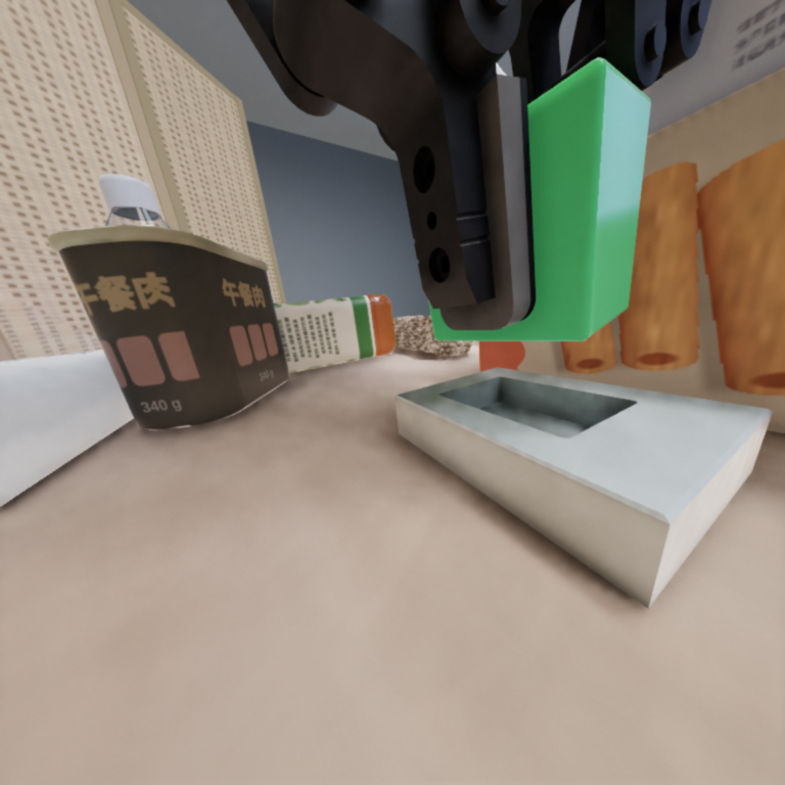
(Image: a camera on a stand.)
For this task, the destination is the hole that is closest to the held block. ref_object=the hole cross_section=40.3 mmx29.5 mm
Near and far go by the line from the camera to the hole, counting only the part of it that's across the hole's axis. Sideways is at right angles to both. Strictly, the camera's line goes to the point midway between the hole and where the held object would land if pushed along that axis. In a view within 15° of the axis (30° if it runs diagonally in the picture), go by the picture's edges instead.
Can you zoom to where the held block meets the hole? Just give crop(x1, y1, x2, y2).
crop(370, 240, 720, 590)
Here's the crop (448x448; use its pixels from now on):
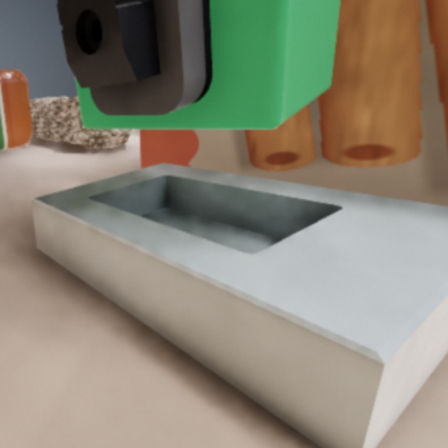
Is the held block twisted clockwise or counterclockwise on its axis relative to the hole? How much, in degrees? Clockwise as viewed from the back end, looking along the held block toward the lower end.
counterclockwise, 10°
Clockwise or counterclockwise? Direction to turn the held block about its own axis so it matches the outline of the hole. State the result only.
clockwise
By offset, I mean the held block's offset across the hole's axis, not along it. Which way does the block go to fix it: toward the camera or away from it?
Toward the camera, 3.2 mm.
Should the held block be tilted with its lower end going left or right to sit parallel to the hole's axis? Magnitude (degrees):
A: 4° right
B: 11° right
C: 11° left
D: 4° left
D
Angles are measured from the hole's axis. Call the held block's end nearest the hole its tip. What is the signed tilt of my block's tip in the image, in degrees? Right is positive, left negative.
4°
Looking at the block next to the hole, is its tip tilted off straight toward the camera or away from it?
Its tip is tilted off away from the camera.
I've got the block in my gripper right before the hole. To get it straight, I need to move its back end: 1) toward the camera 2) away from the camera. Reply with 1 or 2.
2
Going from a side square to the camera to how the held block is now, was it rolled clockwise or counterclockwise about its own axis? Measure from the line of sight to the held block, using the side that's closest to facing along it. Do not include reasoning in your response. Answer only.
clockwise
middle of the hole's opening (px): [196, 201]
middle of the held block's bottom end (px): [193, 112]
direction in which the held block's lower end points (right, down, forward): [0.21, 0.91, 0.36]
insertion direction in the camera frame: [0.11, 0.95, 0.29]
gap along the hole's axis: 19.0 mm
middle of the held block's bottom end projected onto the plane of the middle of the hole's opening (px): [190, 196]
